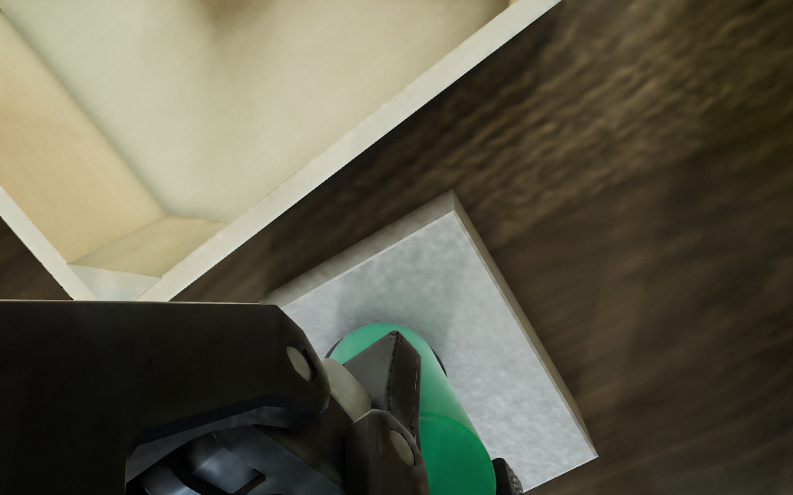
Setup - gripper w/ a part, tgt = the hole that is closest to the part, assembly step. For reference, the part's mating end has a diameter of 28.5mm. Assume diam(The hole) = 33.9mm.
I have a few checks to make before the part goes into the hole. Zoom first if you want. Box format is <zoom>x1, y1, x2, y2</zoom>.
<zoom>240, 165, 570, 495</zoom>
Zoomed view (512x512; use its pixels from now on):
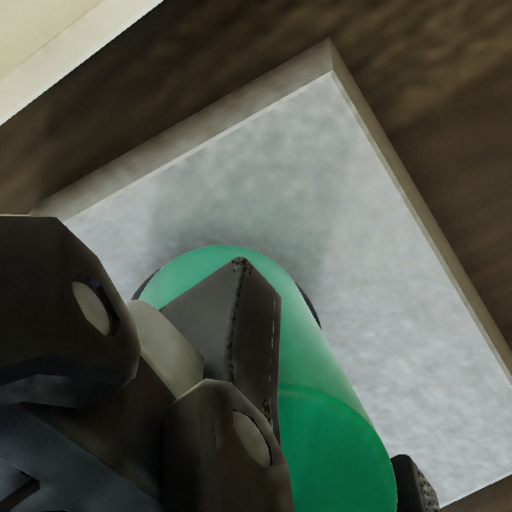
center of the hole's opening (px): [220, 348]
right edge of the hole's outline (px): [323, 368]
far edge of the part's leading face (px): [205, 414]
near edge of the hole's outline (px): [238, 252]
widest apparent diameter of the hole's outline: 205 px
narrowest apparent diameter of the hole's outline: 191 px
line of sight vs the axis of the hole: 25°
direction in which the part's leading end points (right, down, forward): [-0.10, -0.14, 0.98]
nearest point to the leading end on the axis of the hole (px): [219, 357]
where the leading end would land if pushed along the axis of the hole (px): [220, 322]
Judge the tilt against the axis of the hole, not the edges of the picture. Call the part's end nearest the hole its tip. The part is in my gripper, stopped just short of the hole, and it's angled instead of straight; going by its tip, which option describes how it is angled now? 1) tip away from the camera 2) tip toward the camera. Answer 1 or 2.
1
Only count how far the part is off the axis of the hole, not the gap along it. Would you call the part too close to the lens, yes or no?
Yes
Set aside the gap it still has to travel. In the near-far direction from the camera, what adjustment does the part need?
Move it farther from the camera.
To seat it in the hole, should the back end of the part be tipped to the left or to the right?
left
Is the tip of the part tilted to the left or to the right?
The tip is tilted to the left.
